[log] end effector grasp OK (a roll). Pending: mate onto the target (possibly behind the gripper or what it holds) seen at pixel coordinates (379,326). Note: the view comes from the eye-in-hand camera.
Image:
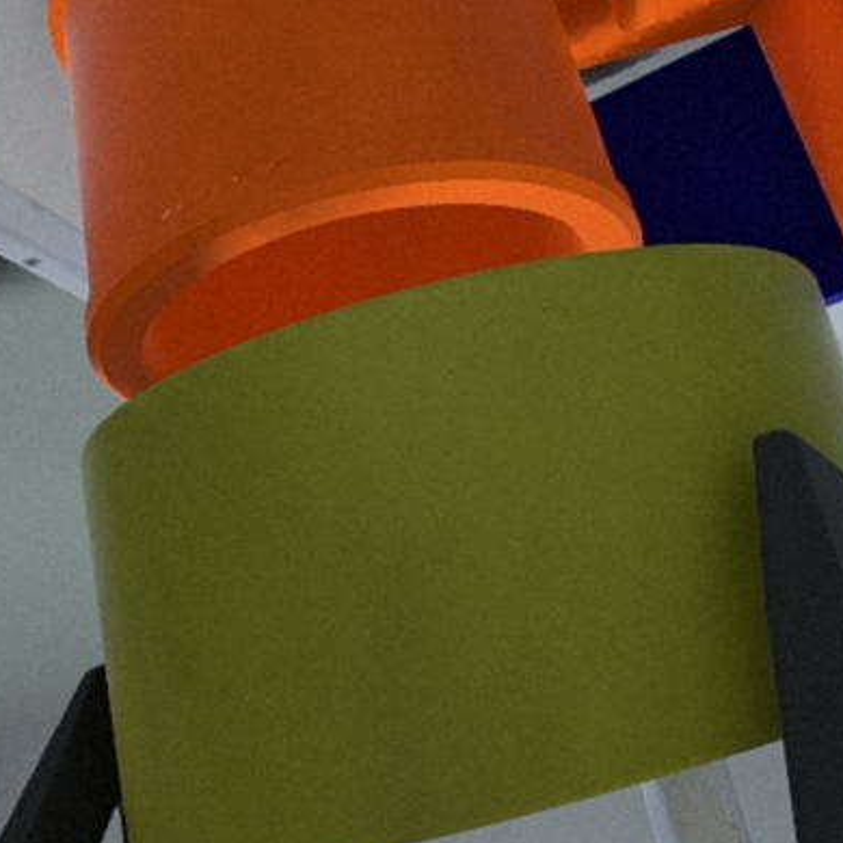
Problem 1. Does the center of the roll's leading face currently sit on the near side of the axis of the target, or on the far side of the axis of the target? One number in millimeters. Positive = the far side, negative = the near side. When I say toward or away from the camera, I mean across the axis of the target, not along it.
-0.9
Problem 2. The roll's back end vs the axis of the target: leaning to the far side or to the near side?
far side
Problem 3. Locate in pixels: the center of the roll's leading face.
[459, 390]
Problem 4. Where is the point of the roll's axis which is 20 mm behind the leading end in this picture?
[496, 544]
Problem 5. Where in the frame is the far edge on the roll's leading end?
[466, 453]
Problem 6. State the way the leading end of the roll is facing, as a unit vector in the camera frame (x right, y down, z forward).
[-0.24, -0.91, 0.33]
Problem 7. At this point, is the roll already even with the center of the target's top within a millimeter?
no
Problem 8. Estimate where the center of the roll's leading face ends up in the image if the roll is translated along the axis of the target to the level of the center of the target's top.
[438, 309]
